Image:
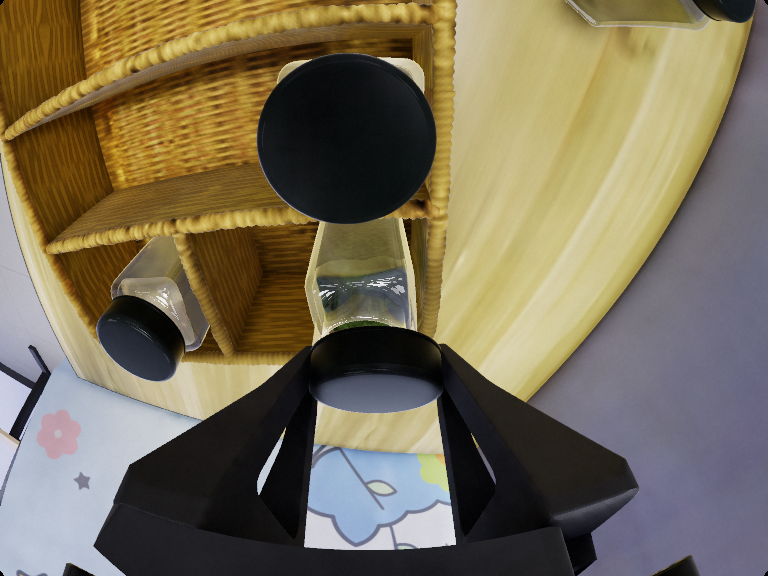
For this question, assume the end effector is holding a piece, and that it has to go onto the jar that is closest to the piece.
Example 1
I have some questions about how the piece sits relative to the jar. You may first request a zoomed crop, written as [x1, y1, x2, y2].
[270, 230, 480, 440]
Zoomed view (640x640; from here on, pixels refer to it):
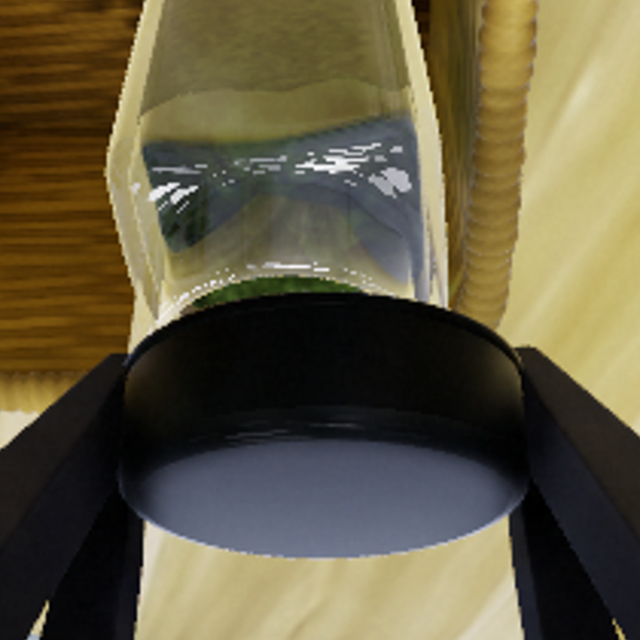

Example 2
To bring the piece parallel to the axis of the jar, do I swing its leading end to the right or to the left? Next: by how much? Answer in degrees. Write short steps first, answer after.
Leading end at (323, 391)
10 mm back along its center line: (324, 477)
If it were straight, that would be at (325, 465)
The difference has a component of 1.4 px to the left
At about 9.71 px/mm, that's 1.4 / 9.71 = 0.1 mm
Its rear end leans asin(0.1 / 10) = 1° that way, so its leading end points to the right
Final answer: left, 1°

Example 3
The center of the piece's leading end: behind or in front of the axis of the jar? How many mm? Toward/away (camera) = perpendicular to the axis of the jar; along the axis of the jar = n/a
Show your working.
Leading end at (323, 391), jar at (287, 380)
Gap along the axis ≈ 5.9 mm
Pushed straight on, it lands at (322, 351)
Its miss has a component of 28.7 px toward the viewer
Scale that way ≈ 5.72 px/mm
Offset = 28.7 / 5.72 = 5.0 mm
Final answer: in front, 5.0 mm

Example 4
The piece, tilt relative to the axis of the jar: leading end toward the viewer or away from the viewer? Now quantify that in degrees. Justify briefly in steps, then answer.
If it were straight, the piece would be seen about 50° from end-on
It's seen about 65° from end-on
Its rear end leans 65 - 50 = 15° away from the viewer, so its leading end points toward the viewer
Final answer: toward, 15°

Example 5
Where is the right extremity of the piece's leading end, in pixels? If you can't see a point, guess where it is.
(521, 388)

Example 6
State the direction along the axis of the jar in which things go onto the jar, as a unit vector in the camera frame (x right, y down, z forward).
[-0.04, -0.62, 0.79]

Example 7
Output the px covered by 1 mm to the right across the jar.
8.6

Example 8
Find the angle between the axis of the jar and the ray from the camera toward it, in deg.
50°

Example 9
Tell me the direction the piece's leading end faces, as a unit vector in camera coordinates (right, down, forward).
[-0.02, -0.79, 0.61]

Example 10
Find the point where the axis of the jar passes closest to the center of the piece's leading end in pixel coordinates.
(287, 420)
